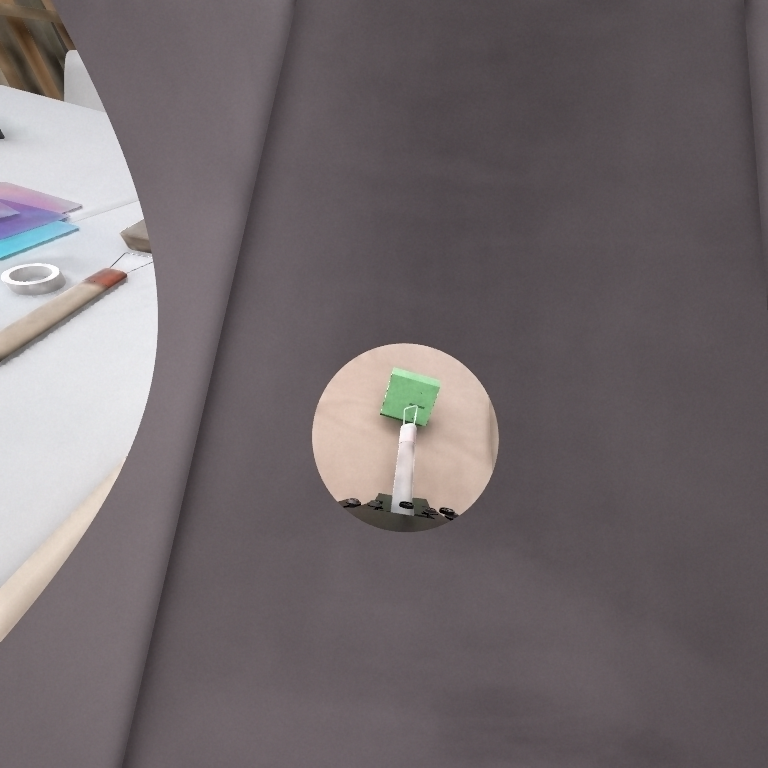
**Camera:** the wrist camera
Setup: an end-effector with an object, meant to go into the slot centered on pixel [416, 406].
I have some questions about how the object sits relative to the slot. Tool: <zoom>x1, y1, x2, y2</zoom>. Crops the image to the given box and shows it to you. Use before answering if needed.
<zoom>360, 360, 460, 460</zoom>
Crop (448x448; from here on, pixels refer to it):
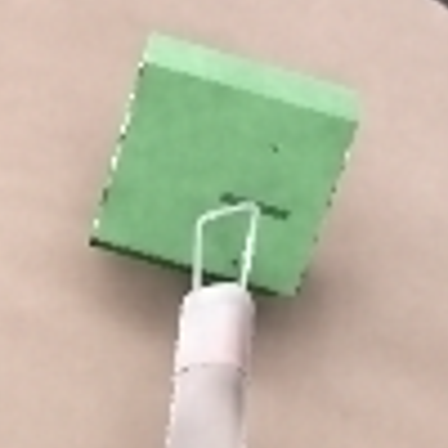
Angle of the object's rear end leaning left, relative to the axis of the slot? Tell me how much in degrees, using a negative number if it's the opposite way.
1
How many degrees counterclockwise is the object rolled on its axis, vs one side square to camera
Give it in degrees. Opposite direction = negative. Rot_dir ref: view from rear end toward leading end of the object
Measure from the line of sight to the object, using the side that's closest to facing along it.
24
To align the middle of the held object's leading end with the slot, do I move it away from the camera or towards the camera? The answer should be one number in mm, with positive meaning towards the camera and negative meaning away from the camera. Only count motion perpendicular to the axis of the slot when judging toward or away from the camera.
0
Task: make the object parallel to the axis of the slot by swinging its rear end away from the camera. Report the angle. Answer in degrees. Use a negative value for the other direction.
-9
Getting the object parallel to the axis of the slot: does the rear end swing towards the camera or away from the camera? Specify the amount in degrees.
Towards, 9°
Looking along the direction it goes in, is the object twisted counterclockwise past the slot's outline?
Yes.
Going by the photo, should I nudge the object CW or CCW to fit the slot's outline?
Nudge it 36° CW.
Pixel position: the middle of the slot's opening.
(254, 206)
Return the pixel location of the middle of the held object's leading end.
(228, 208)
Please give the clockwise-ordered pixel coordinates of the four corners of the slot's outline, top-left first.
(222, 192), (291, 211), (287, 221), (219, 201)
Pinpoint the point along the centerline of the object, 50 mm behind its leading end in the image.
(211, 392)
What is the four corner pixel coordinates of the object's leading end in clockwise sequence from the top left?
(200, 213), (254, 200), (256, 203), (201, 217)
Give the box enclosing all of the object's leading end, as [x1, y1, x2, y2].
[200, 200, 256, 217]
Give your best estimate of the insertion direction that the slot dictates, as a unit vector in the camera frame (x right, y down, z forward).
[0.12, -0.38, 0.92]
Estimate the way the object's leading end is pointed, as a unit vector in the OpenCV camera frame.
[0.13, -0.53, 0.84]
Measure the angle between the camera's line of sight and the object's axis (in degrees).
36°
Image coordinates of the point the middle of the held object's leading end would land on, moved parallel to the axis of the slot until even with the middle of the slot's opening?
(228, 205)
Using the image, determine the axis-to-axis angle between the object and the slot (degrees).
9°
